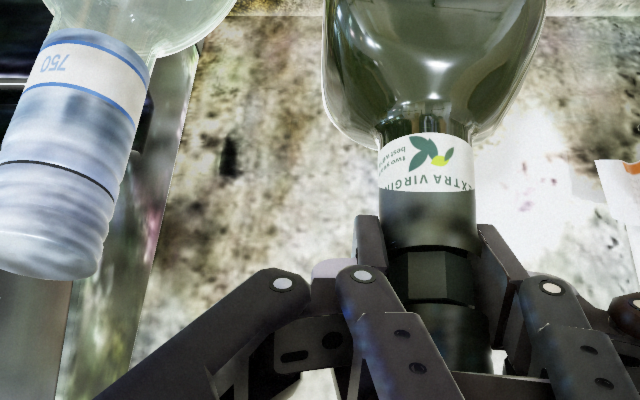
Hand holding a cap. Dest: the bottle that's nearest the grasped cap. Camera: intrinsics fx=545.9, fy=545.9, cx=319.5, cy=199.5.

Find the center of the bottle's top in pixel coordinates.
(430, 312)
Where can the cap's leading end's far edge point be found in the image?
(430, 336)
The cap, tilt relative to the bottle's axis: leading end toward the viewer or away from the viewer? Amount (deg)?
0°
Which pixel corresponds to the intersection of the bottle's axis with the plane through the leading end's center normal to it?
(430, 324)
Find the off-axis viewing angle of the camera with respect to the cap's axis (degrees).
74°
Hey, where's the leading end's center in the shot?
(429, 321)
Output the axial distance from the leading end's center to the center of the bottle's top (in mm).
3.4 mm
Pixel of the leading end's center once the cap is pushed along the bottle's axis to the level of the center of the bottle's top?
(429, 308)
